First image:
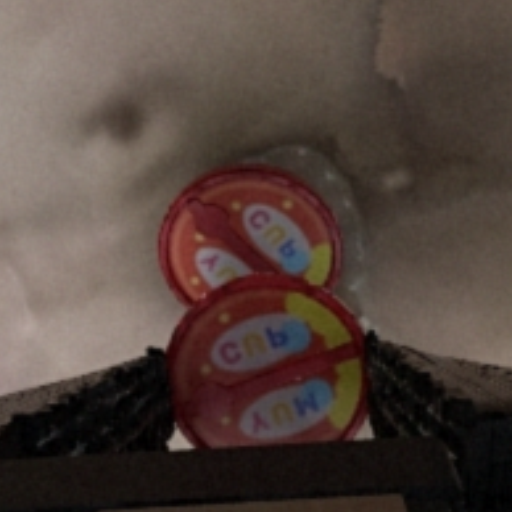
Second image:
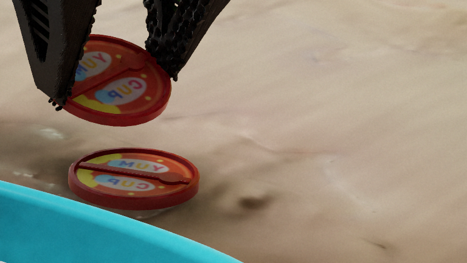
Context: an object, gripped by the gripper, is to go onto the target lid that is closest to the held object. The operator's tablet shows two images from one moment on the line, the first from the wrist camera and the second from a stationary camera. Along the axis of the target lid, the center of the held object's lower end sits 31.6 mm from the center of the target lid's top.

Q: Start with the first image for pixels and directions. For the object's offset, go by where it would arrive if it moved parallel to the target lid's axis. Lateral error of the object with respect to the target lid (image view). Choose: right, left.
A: Right
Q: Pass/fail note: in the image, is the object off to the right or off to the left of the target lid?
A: Off to the right
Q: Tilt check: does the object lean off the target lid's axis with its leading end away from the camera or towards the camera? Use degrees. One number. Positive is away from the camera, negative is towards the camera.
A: 21
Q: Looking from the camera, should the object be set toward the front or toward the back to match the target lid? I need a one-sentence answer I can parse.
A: It should be set toward the front.
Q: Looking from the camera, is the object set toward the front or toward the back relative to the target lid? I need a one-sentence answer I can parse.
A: It is set toward the back.
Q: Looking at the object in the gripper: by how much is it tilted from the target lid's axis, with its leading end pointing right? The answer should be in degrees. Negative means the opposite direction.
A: 2
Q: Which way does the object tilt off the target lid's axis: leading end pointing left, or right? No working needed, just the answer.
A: Right
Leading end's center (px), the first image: (269, 375)
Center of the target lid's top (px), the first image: (250, 258)
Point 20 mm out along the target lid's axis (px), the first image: (247, 297)
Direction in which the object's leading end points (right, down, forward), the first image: [0.00, -0.22, 0.98]
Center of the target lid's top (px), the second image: (134, 171)
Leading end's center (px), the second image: (105, 82)
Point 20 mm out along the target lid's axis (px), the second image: (136, 122)
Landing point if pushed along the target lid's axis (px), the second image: (103, 160)
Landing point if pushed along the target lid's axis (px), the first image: (271, 305)
